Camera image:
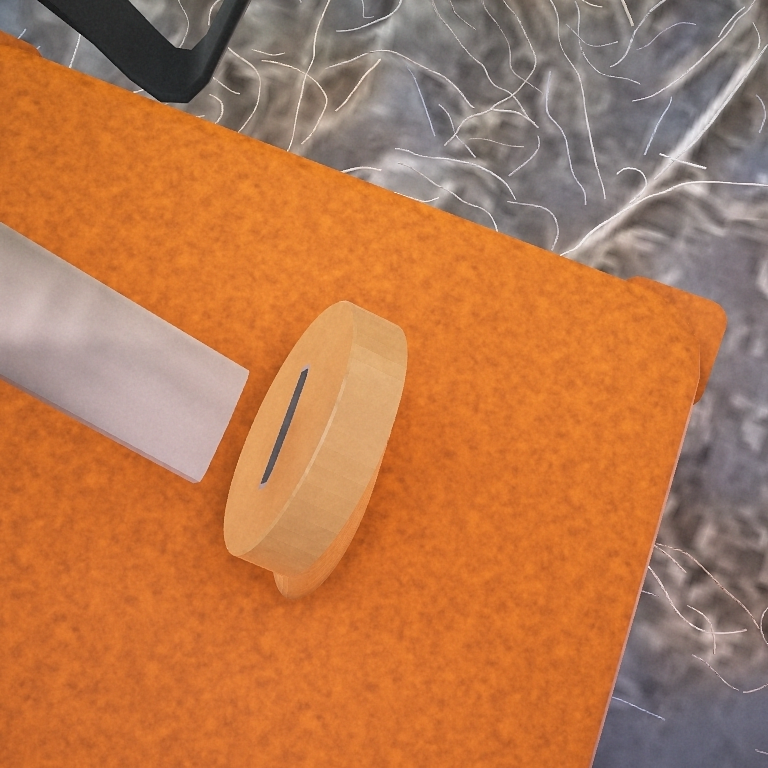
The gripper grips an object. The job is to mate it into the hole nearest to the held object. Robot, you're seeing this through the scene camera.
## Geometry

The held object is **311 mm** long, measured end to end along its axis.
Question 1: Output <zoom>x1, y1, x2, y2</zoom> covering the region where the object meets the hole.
<zoom>0, 230, 430, 660</zoom>
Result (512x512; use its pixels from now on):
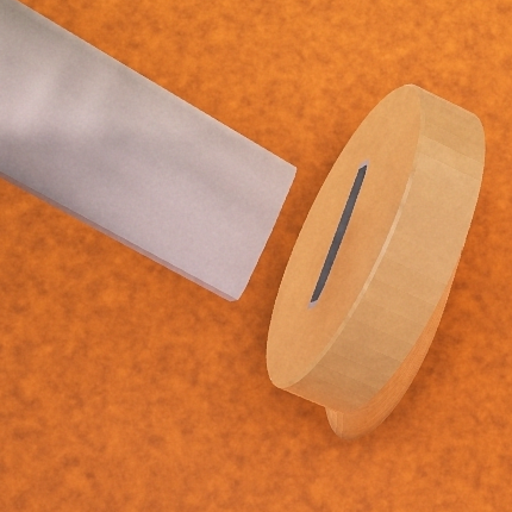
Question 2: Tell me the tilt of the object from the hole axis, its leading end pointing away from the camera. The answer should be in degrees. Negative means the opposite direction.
7
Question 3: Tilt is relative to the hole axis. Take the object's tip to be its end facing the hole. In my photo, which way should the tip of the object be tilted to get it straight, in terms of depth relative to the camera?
Toward the camera
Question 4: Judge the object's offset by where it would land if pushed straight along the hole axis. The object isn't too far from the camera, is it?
No, it isn't.
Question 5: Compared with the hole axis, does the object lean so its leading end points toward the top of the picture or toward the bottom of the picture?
Down
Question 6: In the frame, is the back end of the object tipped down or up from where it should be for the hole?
up
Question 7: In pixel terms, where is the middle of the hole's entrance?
(340, 232)
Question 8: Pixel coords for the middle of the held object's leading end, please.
(266, 233)
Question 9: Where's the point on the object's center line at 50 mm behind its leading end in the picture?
(32, 97)
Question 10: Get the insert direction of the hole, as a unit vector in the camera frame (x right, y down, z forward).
[0.86, 0.41, 0.30]
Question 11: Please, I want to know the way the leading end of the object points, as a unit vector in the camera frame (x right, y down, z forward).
[0.77, 0.49, 0.41]
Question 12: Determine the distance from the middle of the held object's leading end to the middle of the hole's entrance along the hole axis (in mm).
15.5 mm
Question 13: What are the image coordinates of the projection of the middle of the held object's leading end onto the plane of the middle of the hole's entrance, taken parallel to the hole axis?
(339, 266)
